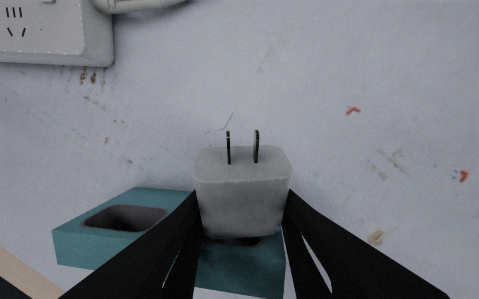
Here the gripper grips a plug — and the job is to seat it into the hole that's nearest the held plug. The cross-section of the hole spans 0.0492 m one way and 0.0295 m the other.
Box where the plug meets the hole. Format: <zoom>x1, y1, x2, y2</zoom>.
<zoom>130, 80, 330, 280</zoom>
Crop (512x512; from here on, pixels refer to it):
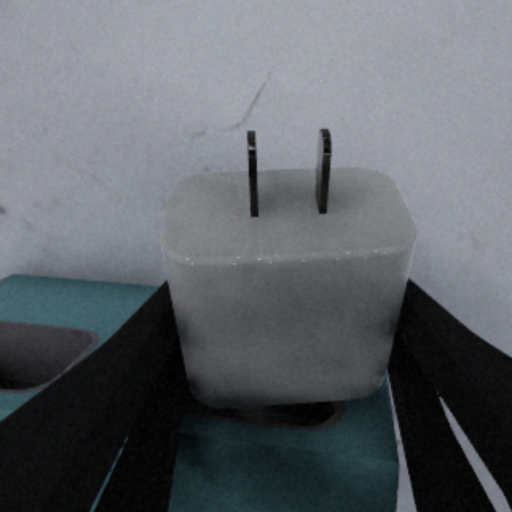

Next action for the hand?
Swing the plug's back end 24° away from the camera, pivoting on its leading end. Roll it 13° clockwise, as seen from its back end. Move the plug 11 mm left and 1 mm away from the camera. Then slide it straight in.

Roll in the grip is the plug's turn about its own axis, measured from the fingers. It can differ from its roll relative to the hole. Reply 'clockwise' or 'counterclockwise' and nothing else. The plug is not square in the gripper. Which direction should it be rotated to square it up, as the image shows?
clockwise

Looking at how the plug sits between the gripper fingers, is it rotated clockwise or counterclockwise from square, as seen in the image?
Counterclockwise

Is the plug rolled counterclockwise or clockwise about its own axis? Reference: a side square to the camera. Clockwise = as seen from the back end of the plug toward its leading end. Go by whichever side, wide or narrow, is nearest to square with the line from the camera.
Counterclockwise

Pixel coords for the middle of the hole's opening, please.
x=241, y=378

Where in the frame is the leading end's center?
x=285, y=355

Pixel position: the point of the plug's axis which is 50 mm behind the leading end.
x=287, y=199

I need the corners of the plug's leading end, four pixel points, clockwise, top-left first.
x=197, y=317, x=364, y=307, x=389, y=400, x=188, y=414

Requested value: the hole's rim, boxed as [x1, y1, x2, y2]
[125, 339, 338, 431]

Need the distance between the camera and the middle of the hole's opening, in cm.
12.9 cm

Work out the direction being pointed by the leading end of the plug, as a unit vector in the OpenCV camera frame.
[0.00, 0.82, 0.57]

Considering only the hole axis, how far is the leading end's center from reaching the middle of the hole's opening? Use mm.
7 mm

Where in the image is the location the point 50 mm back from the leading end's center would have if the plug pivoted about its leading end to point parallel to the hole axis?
x=290, y=161

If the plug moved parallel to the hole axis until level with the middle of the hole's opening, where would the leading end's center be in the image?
x=284, y=380
